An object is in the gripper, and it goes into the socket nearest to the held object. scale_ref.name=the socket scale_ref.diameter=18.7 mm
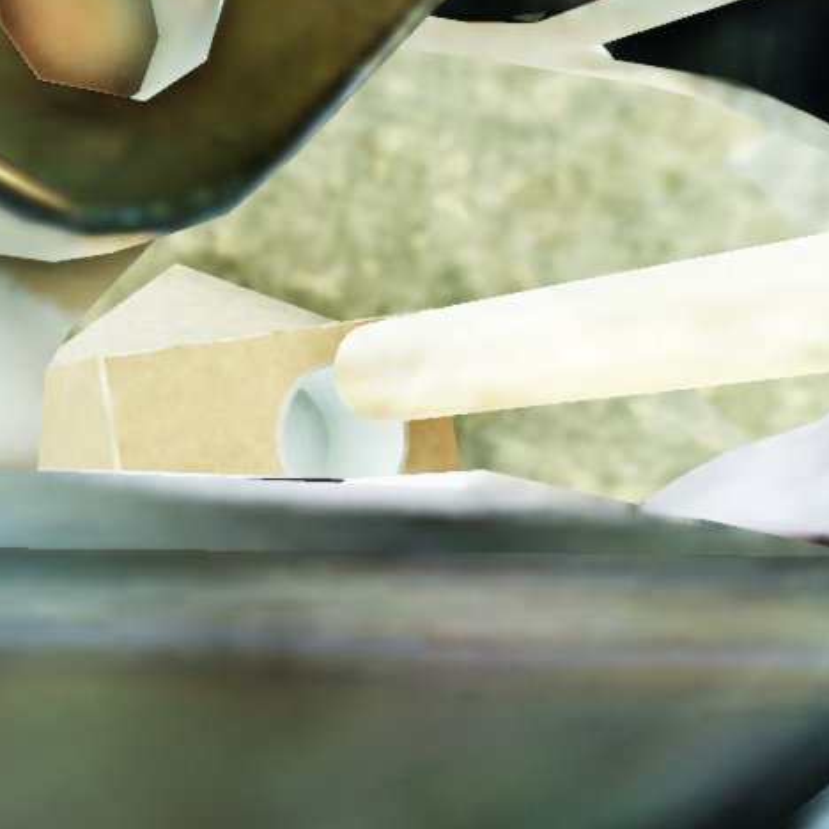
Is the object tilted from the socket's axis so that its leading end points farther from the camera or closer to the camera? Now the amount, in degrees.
Farther, 1 degree

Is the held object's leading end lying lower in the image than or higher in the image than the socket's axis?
Higher

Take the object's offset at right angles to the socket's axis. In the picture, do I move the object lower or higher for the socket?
Move it lower in the picture.

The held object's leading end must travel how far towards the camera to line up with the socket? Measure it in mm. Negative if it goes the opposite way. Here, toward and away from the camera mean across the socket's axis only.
2.6

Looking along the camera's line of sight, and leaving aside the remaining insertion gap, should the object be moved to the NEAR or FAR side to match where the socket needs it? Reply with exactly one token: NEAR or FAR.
NEAR
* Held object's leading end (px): x=372, y=374
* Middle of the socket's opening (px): x=343, y=435
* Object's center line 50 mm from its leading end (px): x=601, y=335
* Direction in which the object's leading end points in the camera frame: [-0.52, 0.09, 0.85]
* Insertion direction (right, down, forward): [-0.55, 0.09, 0.83]
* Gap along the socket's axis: 4.9 mm
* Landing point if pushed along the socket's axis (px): x=353, y=377
